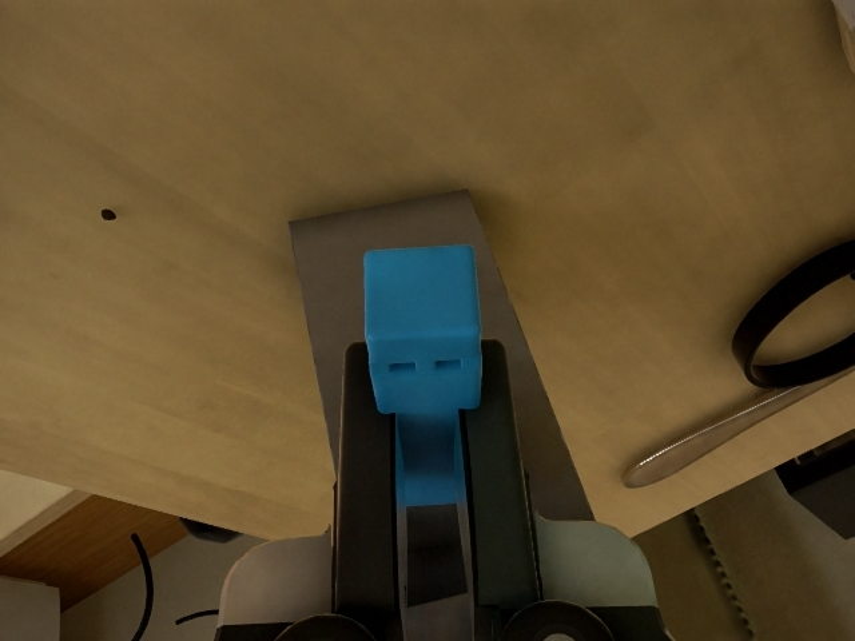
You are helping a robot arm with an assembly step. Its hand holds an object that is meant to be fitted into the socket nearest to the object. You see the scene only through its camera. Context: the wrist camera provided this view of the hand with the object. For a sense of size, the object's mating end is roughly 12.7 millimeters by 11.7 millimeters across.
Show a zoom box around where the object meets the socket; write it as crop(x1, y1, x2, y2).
crop(250, 130, 760, 640)
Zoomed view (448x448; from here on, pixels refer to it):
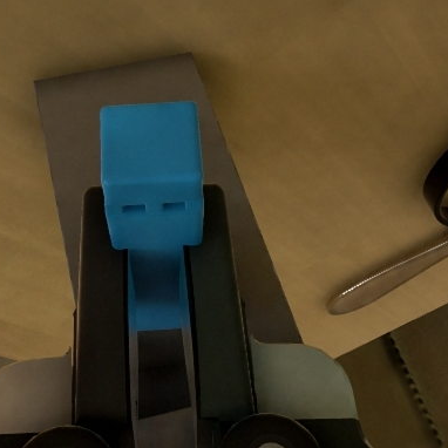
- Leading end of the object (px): (162, 302)
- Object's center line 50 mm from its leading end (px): (155, 184)
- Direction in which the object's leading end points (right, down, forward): [0.02, 0.47, 0.88]
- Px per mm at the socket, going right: 5.4
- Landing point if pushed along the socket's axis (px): (162, 309)

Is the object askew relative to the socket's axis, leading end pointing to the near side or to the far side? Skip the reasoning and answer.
Far side

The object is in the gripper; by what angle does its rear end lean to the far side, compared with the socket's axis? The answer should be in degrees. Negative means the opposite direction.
-9

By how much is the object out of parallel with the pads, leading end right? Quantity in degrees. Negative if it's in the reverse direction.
0

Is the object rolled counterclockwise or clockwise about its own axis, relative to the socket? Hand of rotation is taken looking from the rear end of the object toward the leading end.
Clockwise

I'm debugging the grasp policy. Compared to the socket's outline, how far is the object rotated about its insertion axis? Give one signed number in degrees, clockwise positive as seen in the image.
10°

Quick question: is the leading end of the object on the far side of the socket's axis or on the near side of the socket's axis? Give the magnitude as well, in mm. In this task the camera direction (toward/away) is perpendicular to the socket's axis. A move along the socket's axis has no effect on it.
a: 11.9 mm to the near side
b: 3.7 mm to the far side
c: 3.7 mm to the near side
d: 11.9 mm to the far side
d

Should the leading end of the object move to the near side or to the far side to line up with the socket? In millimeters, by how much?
Near side, 11.9 mm

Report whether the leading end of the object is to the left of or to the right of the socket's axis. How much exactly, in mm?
Left, 0.4 mm

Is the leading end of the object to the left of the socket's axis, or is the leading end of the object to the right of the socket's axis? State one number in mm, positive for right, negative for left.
-0.4
